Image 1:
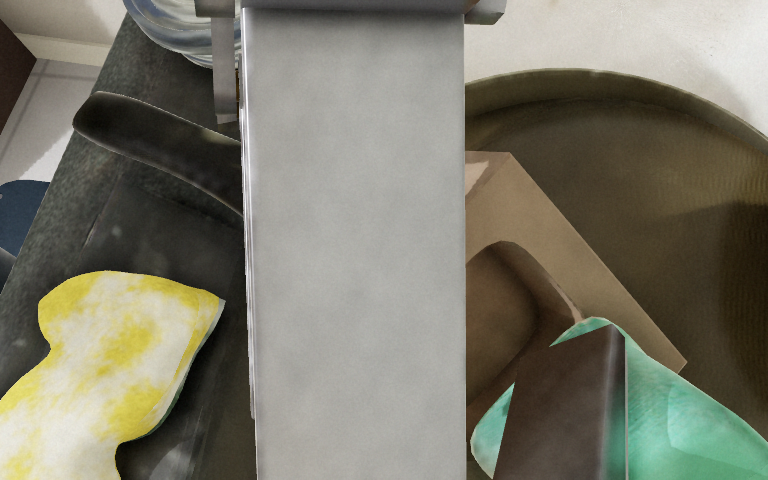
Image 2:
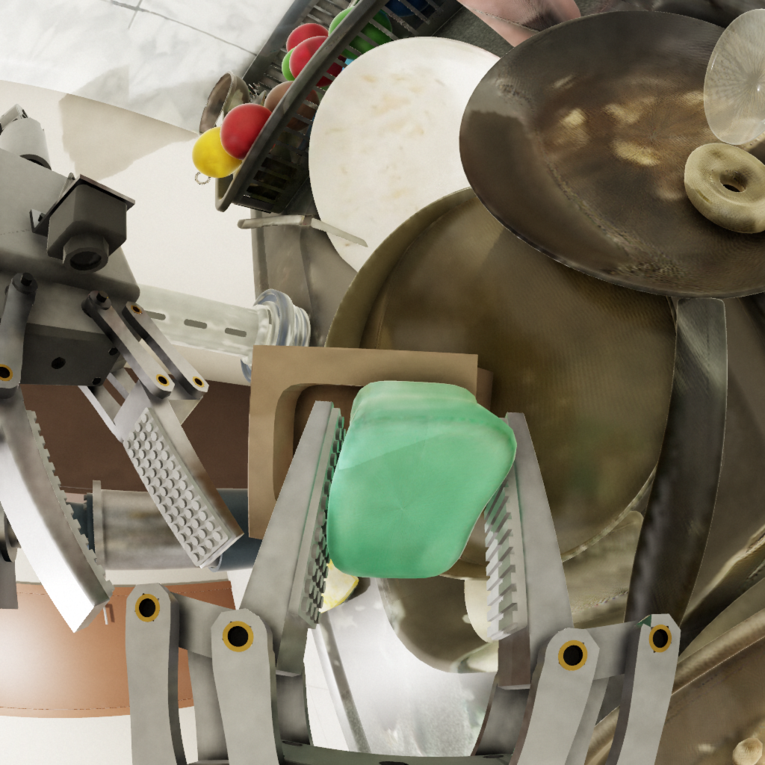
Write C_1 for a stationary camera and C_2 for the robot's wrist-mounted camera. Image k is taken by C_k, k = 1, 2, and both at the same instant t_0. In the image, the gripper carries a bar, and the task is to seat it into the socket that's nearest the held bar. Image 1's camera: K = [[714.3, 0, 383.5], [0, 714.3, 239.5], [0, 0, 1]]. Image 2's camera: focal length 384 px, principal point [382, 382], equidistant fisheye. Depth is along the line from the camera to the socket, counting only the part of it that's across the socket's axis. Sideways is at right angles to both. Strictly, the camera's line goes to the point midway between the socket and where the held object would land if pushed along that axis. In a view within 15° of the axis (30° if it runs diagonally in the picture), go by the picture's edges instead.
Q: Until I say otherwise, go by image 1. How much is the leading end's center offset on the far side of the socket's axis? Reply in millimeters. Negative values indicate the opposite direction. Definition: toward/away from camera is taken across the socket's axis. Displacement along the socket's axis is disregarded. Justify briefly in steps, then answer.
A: Image 1: leading end at [573, 420], socket at [490, 355]
Image 2: leading end at [412, 454], socket at [330, 454]
Let g be the gap along the axis, d the offset away from image 1's camera, and s the offset downward in image 1
s ≈ 2.8 mm
In image 1 it looks 25.0 mm out along the axis: 0.54 g + 0.84 d - 0.01 s = 25.0
In image 2 it looks -20.7 mm out along the axis: 0.27 g - 0.84 d + 0.47 s = -20.7
Solving: g = 3.7 mm, d = 27.4 mm
Answer: +27.4
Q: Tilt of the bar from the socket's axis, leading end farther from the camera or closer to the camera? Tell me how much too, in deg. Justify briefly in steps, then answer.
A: If it were straight, the bar would be seen about 41° from end-on
It's seen about 41° from end-on
Its tail end leans 41 - 41 = 0°
Answer: 0°
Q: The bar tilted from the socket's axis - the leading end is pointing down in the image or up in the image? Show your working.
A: Leading end at [573, 420]
20 mm back along its center line: [621, 463]
If it were straight, that would be at [627, 454]
The difference has a component of 10.6 px down in the image
At about 4.63 px/mm, that's 10.6 / 4.63 = 2.3 mm
Its tail end leans asin(2.3 / 20) = 7° that way, so its leading end points up in the image
Answer: Up
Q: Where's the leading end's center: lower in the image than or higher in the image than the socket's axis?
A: Lower
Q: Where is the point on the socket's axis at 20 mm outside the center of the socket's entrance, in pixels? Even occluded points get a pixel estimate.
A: [535, 382]
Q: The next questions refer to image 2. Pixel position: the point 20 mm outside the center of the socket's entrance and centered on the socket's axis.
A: [315, 465]
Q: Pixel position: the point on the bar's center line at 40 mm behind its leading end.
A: [413, 503]
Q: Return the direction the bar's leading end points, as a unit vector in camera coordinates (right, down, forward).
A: [0.07, -0.09, 0.99]
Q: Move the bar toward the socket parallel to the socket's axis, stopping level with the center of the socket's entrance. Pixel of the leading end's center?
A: [412, 452]
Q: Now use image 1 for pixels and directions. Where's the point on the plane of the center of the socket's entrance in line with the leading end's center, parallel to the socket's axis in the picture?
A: [564, 415]
